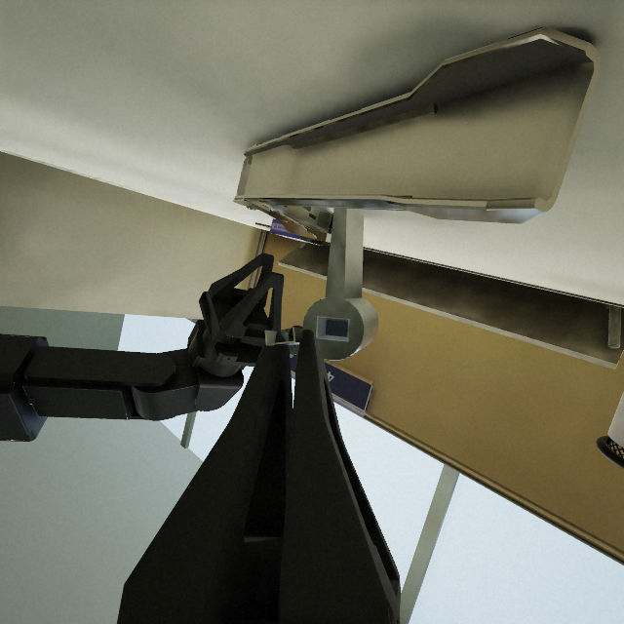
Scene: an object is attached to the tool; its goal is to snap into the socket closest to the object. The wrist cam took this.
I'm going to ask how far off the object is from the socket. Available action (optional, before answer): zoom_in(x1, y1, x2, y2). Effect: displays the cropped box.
zoom_in(210, 260, 370, 420)
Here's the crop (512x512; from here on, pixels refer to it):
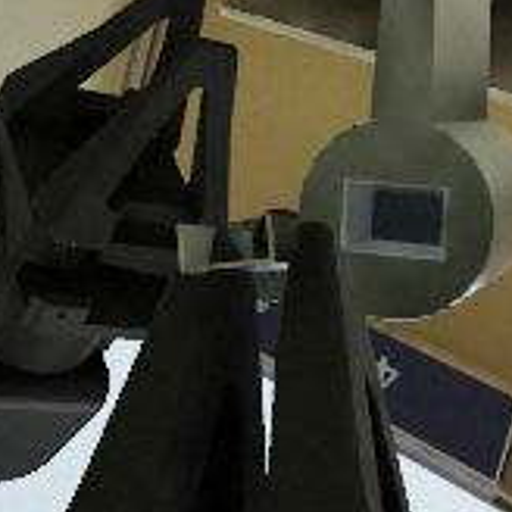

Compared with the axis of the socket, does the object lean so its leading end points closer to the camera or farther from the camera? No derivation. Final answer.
farther

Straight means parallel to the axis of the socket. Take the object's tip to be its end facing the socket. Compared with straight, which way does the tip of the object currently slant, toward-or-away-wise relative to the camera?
Away from the camera

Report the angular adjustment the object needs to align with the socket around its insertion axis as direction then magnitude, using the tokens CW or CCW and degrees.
CW 11

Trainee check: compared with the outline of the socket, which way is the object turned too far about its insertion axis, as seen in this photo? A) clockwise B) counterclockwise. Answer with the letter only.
B

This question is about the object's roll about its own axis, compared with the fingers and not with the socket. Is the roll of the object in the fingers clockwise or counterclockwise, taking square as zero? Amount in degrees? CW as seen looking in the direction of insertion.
1 deg counterclockwise

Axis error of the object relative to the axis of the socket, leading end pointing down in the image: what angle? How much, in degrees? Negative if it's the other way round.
5

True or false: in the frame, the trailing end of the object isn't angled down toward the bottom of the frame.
True

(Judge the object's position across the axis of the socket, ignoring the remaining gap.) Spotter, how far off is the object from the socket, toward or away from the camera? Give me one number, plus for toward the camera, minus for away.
-1.7 mm

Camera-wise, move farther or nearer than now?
Nearer
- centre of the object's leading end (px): (287, 248)
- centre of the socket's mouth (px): (393, 219)
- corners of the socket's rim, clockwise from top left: (348, 182), (444, 190), (440, 257), (344, 247)
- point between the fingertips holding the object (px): (274, 248)
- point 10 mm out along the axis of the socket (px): (371, 226)
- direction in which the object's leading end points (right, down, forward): [0.20, 0.08, 0.98]
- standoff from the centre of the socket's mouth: 35.6 mm
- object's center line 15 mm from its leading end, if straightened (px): (233, 264)
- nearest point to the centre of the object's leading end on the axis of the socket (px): (302, 248)
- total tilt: 11 deg
